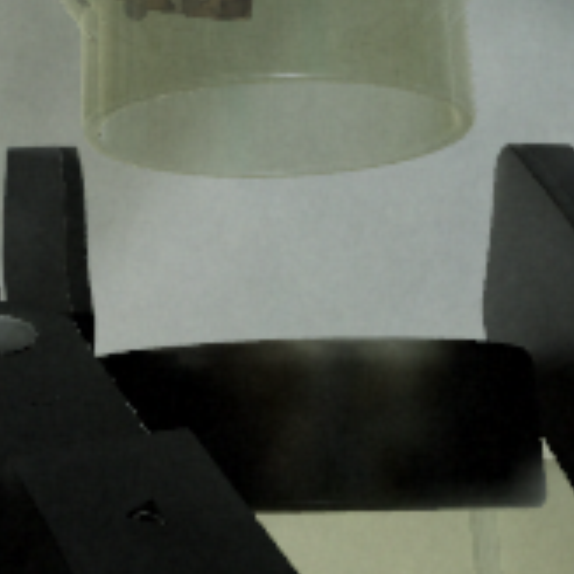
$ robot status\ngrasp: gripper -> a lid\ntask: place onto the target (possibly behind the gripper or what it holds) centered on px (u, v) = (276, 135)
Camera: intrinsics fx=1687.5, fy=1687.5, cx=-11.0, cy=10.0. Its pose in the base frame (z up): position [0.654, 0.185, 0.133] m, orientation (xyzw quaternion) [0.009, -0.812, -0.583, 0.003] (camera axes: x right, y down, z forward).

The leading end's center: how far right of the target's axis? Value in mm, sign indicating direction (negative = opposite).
0.6
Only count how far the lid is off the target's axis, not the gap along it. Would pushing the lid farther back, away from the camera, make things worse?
Yes
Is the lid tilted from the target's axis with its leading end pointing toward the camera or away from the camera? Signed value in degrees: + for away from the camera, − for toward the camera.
-2
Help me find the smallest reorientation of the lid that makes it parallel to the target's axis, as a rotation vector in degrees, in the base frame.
[2, 1, 0]
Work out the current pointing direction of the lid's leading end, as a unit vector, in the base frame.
[0.02, -0.03, -1.00]
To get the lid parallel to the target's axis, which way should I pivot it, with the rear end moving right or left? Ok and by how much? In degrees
1° left
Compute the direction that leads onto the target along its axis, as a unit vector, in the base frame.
[0.00, 0.00, -1.00]
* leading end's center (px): [293, 359]
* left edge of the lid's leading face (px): [67, 367]
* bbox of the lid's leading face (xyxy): [66, 335, 531, 378]
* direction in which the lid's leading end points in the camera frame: [-0.02, -0.96, 0.29]
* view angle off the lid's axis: 85°
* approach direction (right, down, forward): [0.01, -0.95, 0.32]
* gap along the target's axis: 21.3 mm
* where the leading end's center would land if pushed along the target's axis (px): [282, 142]
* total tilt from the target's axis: 2°
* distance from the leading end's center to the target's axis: 3.1 mm
